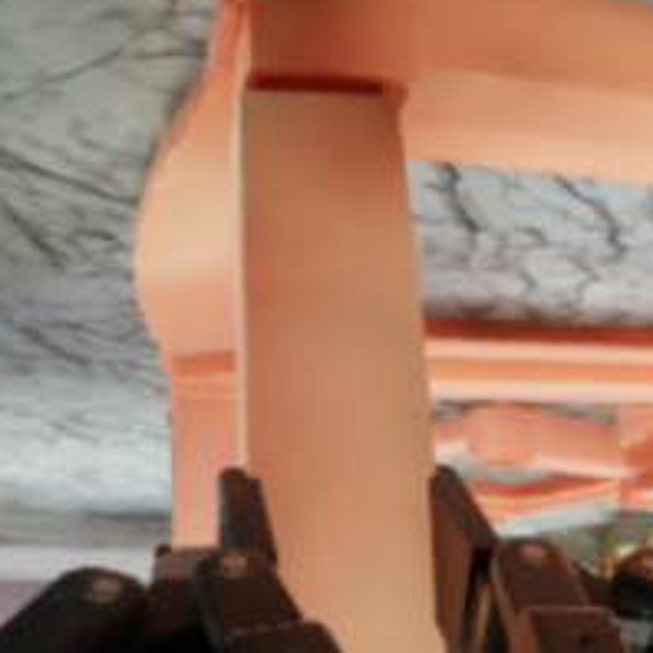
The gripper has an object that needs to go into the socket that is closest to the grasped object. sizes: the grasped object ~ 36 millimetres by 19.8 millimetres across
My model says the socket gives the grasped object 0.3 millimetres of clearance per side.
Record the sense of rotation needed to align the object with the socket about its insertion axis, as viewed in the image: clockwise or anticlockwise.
clockwise

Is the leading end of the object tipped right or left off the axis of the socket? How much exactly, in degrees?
Left, 0.4°

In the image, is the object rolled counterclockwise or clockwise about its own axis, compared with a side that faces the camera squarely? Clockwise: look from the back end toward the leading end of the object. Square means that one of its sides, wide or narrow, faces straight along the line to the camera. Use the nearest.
Clockwise

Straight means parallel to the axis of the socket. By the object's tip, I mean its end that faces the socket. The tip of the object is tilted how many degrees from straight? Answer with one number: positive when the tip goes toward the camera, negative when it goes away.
-1.9°

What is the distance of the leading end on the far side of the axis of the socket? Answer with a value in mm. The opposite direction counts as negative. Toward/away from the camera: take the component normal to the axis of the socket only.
-1.7
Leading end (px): (312, 118)
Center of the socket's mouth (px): (327, 103)
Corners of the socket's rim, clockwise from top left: (255, 71), (415, 85), (390, 132), (242, 121)
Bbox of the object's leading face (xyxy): [231, 90, 398, 145]
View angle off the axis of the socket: 56.1°
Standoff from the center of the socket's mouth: 5.1 mm
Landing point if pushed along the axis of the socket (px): (311, 100)
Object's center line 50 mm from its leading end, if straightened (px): (325, 323)
